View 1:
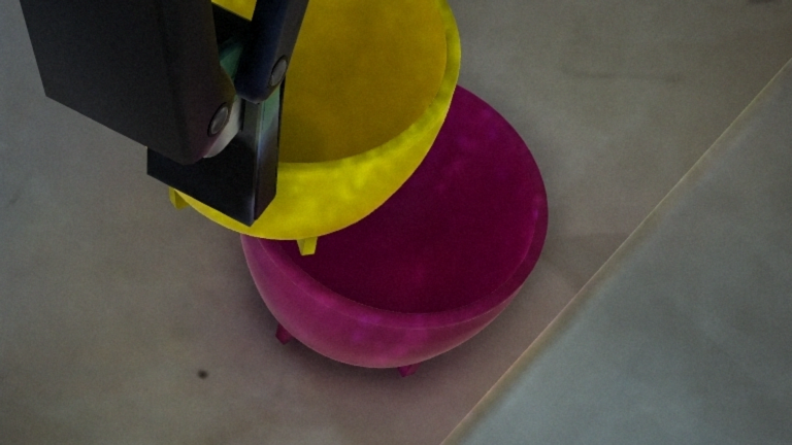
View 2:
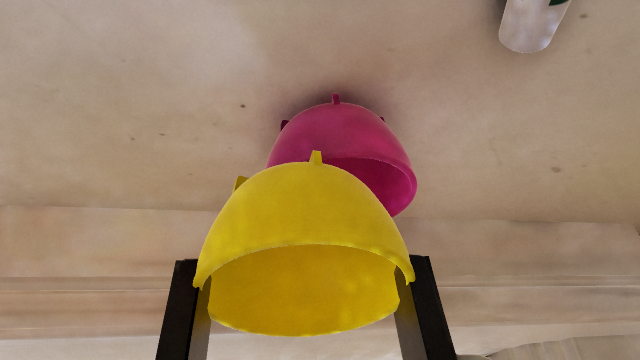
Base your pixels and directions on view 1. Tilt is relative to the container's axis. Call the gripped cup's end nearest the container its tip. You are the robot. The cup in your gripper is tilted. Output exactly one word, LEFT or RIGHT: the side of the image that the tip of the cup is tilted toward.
RIGHT

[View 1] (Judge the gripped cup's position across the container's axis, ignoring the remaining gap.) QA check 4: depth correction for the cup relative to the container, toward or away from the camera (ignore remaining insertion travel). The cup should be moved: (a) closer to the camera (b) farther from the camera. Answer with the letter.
b

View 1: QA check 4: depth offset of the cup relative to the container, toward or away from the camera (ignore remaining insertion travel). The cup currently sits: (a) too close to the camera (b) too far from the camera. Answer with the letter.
a

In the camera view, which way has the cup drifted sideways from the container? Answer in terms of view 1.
To the left

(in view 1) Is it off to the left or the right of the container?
left

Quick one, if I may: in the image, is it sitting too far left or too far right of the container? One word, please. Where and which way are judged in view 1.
left
